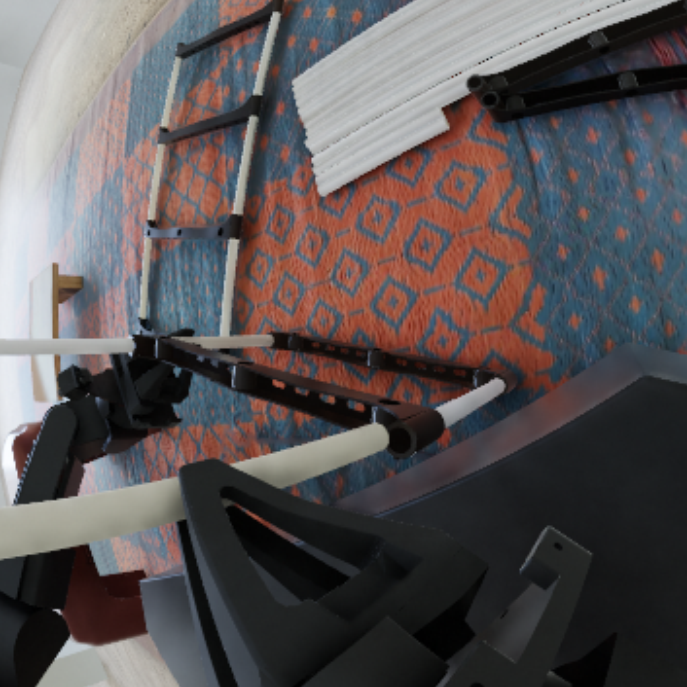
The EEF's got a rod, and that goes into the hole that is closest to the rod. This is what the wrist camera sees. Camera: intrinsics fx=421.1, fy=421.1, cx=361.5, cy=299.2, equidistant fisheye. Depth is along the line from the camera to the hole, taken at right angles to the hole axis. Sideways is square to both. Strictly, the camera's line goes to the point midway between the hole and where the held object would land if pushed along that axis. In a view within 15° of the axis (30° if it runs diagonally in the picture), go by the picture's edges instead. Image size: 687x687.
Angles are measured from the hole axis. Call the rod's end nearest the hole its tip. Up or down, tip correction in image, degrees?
Up 2°
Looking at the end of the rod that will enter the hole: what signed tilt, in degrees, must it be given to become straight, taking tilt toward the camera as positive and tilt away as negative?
-4°
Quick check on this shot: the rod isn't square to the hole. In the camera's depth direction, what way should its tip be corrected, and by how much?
Away from the camera, 4°
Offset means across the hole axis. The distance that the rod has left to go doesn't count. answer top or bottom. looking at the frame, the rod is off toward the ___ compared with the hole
top
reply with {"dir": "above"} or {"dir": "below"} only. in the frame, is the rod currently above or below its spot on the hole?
{"dir": "above"}
